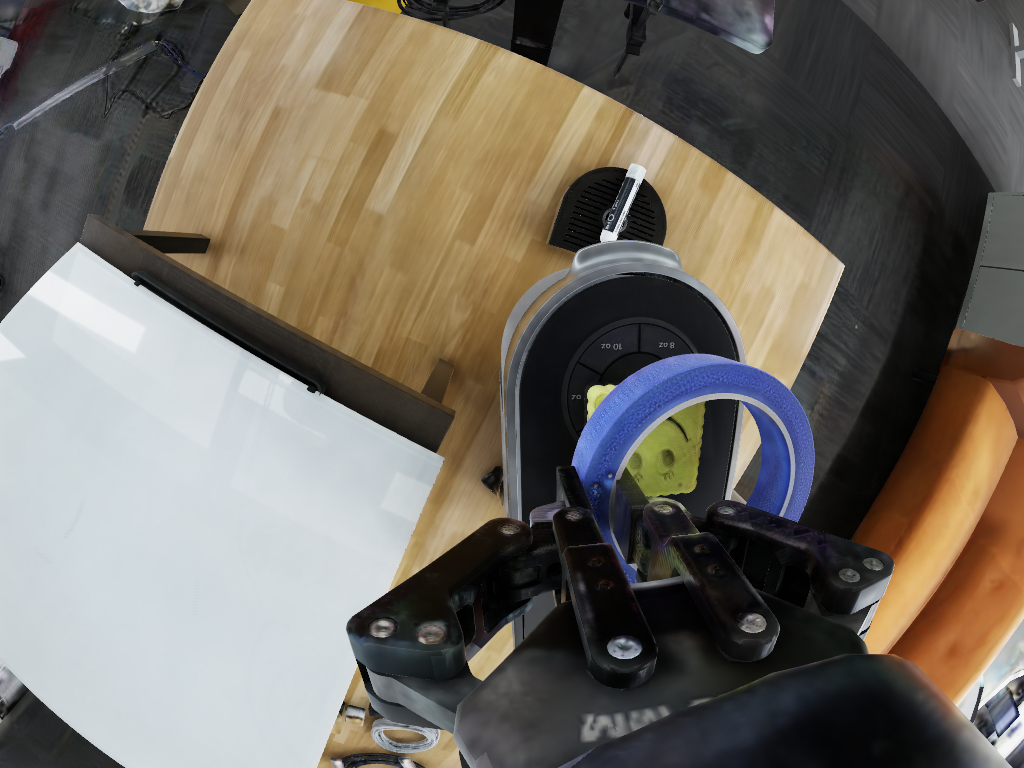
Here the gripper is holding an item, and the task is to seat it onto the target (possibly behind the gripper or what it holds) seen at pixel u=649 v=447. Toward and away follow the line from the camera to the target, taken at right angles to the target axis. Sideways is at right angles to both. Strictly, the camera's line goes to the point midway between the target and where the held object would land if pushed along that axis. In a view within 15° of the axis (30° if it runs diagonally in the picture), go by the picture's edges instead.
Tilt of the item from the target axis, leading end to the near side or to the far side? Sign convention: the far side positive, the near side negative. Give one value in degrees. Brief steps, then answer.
If it were straight, the item would be seen about 36° from end-on
It's seen about 33° from end-on
Its rear end leans 36 - 33 = 3° to the near side, so its leading end points to the far side
Answer: 3
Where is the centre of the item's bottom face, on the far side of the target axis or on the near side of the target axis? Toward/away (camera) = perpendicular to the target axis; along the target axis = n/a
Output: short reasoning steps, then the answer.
Leading end at [686, 473], target at [649, 447]
Gap along the axis ≈ 8.8 mm
Pushed straight on, it lands at [679, 465]
Its miss has a component of 32.5 px to the far side
Scale that way ≈ 1.9 px/mm
Offset = 32.5 / 1.9 = 17.1 mm
Answer: Far side
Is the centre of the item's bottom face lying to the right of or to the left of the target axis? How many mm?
Right, 4.5 mm
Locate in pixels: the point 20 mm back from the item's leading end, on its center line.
[705, 492]
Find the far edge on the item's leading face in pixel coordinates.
[742, 538]
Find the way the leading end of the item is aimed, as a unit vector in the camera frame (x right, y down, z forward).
[-0.02, -0.20, 0.98]
